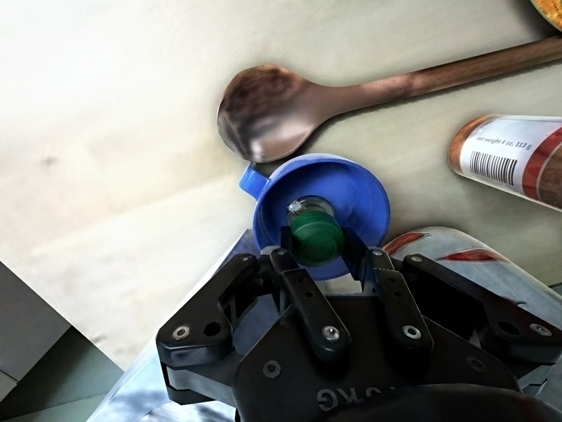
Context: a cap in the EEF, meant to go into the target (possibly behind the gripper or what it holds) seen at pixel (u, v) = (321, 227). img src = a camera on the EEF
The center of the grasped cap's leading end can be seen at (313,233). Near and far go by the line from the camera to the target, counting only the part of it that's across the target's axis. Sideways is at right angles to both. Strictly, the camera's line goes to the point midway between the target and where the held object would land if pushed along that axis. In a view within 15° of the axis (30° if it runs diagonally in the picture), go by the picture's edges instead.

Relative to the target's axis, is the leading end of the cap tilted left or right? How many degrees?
Right, 2.5 degrees
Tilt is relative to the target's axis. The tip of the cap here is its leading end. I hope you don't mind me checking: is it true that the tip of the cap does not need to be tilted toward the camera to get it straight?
Yes
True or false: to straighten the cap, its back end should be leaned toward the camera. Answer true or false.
true
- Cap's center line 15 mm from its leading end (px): (316,245)
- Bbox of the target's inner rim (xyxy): [256, 162, 387, 279]
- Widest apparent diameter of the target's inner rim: 134 px
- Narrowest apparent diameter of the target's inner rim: 114 px
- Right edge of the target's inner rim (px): (386,203)
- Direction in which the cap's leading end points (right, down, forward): [-0.03, -0.49, 0.87]
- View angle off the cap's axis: 36.5 degrees
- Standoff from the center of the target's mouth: 2.8 mm
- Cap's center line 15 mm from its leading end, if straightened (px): (317,243)
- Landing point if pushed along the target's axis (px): (312,231)
